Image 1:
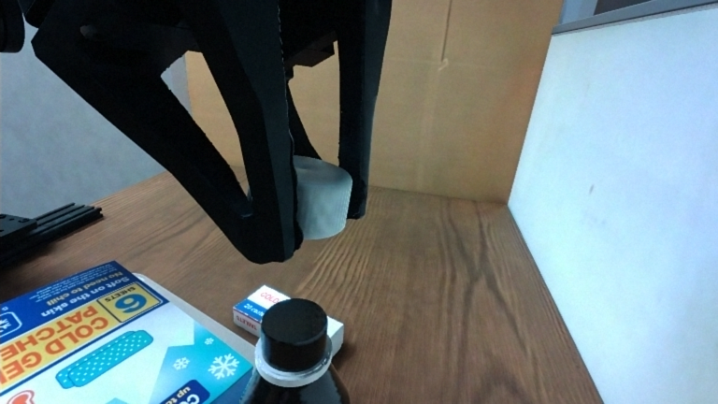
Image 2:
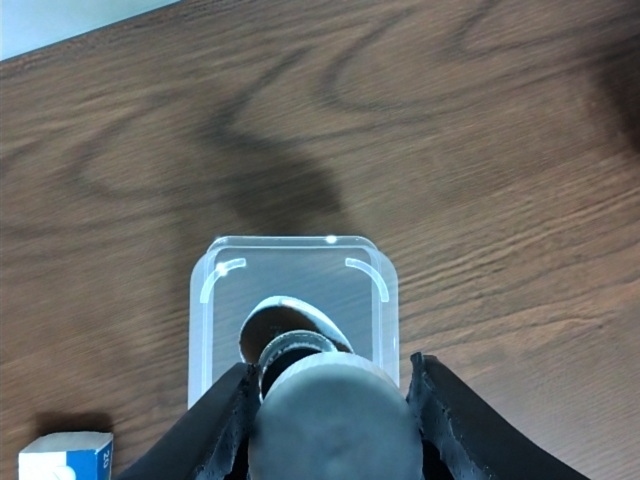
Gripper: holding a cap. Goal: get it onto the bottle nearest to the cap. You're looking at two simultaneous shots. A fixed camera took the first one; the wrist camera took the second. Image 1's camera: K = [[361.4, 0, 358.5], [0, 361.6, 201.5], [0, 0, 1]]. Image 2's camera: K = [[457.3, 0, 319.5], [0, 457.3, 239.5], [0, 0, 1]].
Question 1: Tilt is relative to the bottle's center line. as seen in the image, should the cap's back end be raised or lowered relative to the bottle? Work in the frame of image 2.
it should be lowered.

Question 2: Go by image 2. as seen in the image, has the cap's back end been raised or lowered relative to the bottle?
it's been raised.

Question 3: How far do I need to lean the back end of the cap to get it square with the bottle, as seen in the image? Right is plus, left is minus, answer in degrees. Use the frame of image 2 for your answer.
5°

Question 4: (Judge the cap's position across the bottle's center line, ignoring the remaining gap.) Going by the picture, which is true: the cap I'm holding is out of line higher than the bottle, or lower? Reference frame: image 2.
higher

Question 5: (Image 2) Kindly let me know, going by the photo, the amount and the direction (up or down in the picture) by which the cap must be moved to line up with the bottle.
Down, 5 mm

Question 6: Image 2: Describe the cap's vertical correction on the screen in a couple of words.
Move it down

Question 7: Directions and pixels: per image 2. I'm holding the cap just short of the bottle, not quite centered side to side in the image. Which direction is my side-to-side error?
Rightward.
